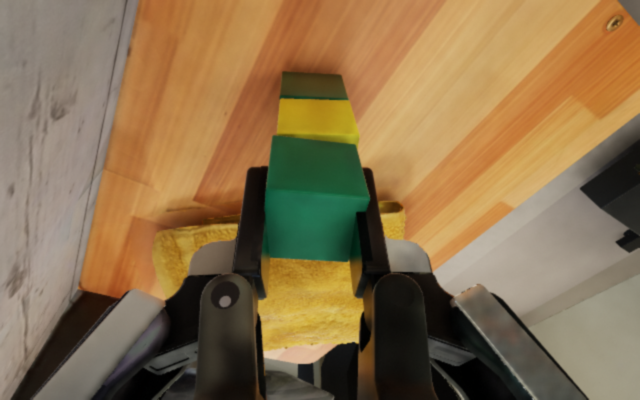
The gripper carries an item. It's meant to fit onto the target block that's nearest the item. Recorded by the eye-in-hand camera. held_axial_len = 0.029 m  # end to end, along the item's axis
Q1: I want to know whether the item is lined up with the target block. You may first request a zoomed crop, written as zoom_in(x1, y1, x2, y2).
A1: zoom_in(210, 110, 400, 300)
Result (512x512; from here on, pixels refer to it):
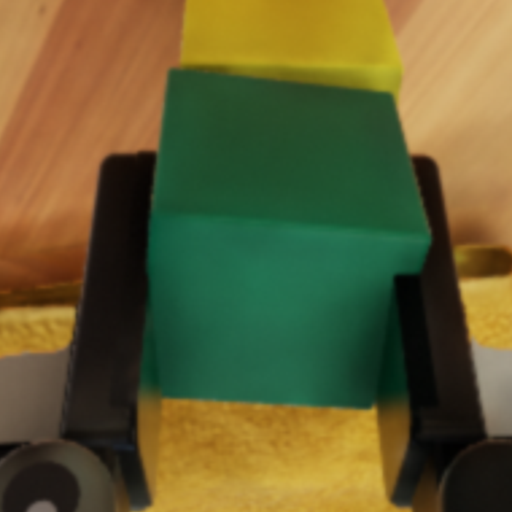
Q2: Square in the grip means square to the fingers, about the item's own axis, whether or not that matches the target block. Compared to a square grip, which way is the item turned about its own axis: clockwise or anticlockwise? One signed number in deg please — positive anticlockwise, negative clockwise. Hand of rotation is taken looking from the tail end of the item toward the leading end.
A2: -7
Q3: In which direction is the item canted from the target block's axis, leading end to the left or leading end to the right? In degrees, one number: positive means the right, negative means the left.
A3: 0
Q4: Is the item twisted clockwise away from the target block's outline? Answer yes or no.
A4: Yes
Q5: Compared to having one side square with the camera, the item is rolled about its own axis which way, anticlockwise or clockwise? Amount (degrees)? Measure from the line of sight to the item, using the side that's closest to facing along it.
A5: 10 degrees clockwise
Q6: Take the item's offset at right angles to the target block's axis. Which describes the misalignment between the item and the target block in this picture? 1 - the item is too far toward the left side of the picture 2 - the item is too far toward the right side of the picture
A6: 1
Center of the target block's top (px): (287, 157)
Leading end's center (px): (267, 170)
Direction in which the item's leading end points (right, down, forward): [-0.05, -0.66, 0.75]
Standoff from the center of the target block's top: 0.003 m
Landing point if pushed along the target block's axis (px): (266, 158)
